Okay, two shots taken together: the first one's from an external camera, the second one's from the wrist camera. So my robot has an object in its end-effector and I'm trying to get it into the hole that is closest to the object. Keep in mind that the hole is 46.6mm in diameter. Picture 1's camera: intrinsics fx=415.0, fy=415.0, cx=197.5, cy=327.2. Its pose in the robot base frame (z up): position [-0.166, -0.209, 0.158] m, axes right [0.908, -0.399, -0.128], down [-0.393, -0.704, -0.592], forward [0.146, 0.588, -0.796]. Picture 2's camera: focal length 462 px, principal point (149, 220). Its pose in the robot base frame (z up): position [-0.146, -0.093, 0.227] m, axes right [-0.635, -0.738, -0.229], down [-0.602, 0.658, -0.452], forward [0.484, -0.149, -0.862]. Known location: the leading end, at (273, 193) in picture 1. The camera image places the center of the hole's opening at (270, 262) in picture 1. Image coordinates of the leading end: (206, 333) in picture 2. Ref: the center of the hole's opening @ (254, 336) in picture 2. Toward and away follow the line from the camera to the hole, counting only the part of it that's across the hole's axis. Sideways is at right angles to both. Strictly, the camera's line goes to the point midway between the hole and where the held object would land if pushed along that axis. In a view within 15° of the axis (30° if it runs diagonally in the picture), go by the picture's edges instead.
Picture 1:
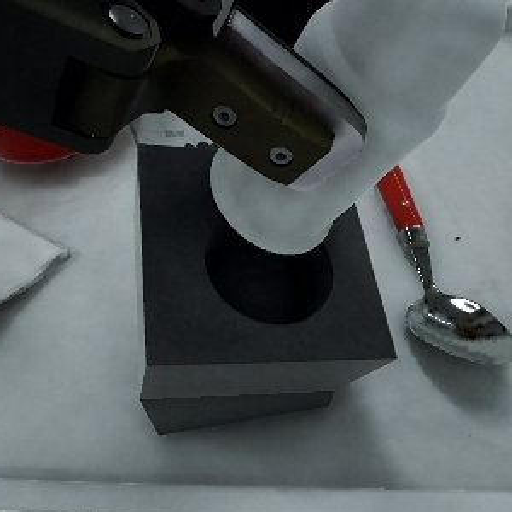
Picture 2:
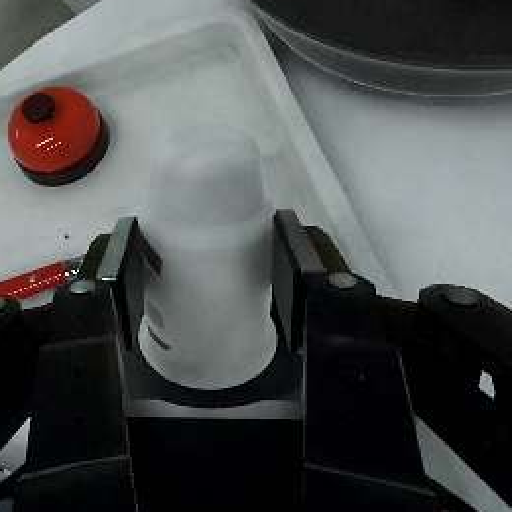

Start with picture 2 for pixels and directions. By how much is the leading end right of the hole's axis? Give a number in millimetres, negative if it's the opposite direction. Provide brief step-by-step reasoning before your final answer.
Leading end at (206, 333), hole at (254, 336)
Gap along the axis ≈ 12.4 mm
Pushed straight in, it lands at (205, 353)
Its miss has a component of 46.8 px left
Scale that way ≈ 2.82 px/mm
Offset = 46.8 / 2.82 = 16.6 mm
=> -16.6
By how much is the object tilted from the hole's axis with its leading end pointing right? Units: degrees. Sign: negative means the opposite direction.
+2
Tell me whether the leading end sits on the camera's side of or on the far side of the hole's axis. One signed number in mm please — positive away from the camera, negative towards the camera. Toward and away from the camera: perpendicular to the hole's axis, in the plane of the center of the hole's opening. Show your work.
Picture 2: leading end at (206, 333), hole at (254, 336)
Picture 1: leading end at (273, 193), hole at (270, 262)
Let g be the gap along the axis, d the offset away from picture 2's camera, and s the offset to the right in picture 2
s ≈ -16.6 mm
In picture 2 it looks -2.2 mm out along the axis: 0.57 g + 0.82 d + 0.07 s = -2.2
In picture 1 it looks -11.7 mm across the axis (right is positive): 0.99 d + 0.1 s = -11.7
Solving: g = 12.8 mm, d = -10.1 mm
=> -10.1
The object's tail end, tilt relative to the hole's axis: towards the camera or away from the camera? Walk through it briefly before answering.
If it were straight, the object would be seen about 34° from end-on
It's seen about 46° from end-on
Its tail end leans 46 - 34 = 12° away from the camera, so its leading end points towards the camera
=> away
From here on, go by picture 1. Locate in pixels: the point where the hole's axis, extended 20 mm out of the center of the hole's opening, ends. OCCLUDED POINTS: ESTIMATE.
(292, 228)
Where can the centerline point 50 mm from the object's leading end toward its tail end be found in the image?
(384, 63)
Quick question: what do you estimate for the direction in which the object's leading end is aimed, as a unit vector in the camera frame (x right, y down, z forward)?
[-0.35, 0.31, 0.88]
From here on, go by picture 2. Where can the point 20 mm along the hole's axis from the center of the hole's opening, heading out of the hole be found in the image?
(259, 301)
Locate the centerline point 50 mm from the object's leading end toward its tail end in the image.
(205, 204)
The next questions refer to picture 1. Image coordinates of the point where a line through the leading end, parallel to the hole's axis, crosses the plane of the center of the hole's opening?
(261, 216)
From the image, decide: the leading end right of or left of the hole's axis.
left
